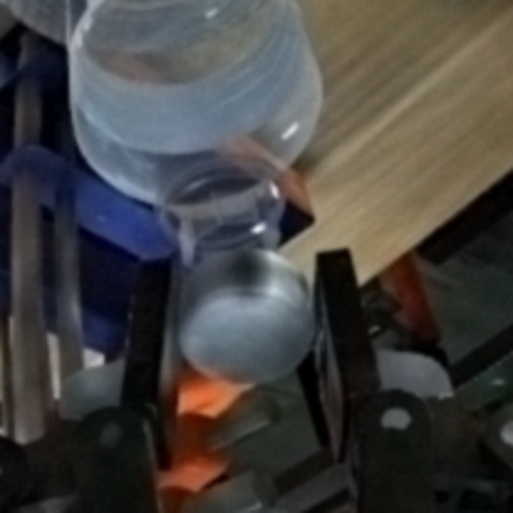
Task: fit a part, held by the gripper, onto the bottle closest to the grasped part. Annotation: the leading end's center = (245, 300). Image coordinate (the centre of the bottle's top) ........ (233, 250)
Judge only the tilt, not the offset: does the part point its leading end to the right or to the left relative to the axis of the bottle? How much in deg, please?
8° right
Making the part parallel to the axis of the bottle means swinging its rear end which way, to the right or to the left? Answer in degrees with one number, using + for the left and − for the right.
-8
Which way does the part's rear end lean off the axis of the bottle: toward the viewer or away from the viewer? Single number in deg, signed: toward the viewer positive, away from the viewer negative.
16
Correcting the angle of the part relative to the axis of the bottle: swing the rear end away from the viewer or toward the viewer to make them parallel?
Away
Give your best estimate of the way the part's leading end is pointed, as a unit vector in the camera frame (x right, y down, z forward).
[-0.09, -0.51, 0.86]
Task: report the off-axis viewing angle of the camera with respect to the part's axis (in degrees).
41
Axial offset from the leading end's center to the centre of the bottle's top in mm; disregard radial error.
15.5 mm
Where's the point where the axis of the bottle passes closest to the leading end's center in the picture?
(248, 309)
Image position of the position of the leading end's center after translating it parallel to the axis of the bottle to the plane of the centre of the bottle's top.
(229, 241)
